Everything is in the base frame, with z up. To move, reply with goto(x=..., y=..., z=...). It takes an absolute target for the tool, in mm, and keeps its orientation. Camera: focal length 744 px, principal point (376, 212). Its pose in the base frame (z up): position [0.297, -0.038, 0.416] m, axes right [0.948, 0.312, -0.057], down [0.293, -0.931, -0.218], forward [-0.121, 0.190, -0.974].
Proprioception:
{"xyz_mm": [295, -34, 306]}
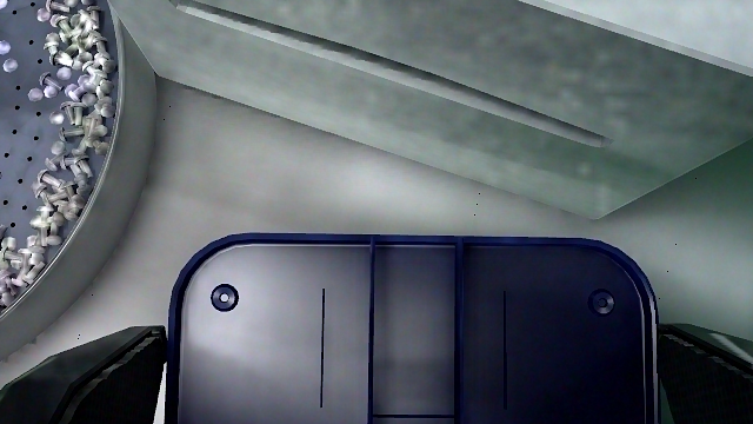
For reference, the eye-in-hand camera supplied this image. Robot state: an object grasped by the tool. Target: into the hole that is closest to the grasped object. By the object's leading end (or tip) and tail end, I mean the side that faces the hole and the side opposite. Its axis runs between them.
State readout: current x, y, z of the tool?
[295, -34, 306]
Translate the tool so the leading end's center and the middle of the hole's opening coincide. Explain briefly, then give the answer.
Now at [295, -34, 306]
Move by [-11, 23, 0]
x: 295 - 11 = 284
y: -34 + 23 = -11
z: 306 + 0 = 306
Answer: goto(x=284, y=-11, z=306)
